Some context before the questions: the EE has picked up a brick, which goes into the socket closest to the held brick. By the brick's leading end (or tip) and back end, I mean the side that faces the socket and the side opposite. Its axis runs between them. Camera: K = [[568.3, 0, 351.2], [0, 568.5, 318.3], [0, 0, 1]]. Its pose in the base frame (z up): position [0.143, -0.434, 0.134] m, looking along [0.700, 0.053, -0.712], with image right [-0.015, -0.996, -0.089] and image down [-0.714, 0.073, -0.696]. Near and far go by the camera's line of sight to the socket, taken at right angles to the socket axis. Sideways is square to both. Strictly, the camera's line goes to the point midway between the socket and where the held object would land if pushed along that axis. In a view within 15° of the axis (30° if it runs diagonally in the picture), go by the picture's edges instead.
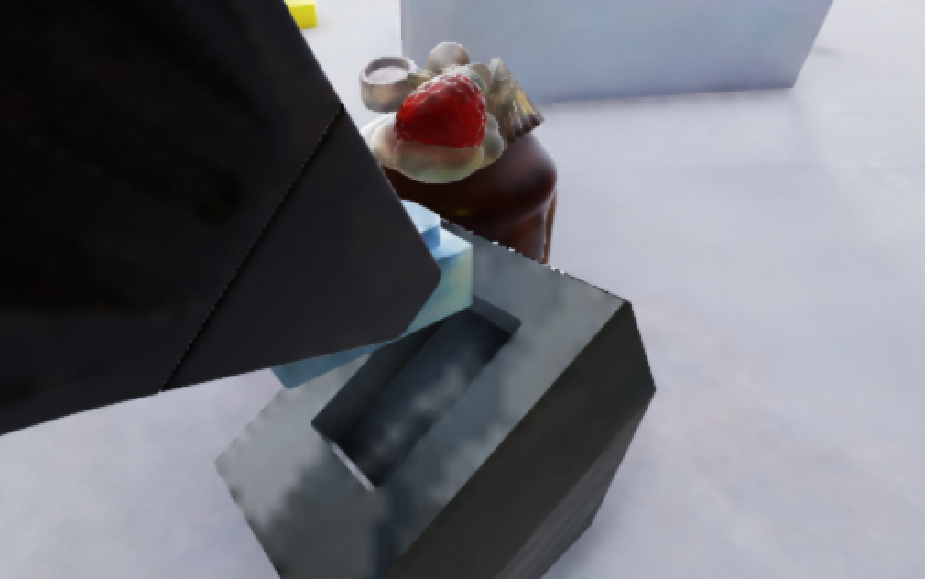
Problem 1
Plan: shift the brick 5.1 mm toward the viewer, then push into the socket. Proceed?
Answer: Not yet. Swing the brick's back end 29° to the left and 2° toward the viewer, pivoting on its leading end. Roll it 2° anticlockwise, as seen from its back end. Then make that move, and guide it straight in.
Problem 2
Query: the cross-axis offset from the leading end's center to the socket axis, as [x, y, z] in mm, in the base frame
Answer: [-4.5, -2.4, 0.7]
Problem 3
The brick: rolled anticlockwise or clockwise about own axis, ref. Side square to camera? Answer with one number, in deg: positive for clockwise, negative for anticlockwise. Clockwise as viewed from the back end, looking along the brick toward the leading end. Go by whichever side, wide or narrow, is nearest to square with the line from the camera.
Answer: -28
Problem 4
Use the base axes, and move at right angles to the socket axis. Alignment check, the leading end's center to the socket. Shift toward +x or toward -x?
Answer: -x
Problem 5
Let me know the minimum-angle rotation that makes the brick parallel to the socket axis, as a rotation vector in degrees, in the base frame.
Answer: [-24, -15, 5]
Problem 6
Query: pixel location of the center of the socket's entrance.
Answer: [410, 375]
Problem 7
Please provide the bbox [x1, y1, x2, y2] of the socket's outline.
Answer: [309, 277, 524, 493]
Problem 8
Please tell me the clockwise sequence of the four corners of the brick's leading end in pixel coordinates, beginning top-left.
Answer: [241, 333], [411, 263], [474, 304], [287, 391]
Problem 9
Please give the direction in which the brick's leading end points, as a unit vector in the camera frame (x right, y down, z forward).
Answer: [0.10, 0.81, 0.57]
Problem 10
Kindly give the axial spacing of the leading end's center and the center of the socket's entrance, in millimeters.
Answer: 12.0
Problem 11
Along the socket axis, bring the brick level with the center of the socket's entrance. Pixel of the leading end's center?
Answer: [393, 358]
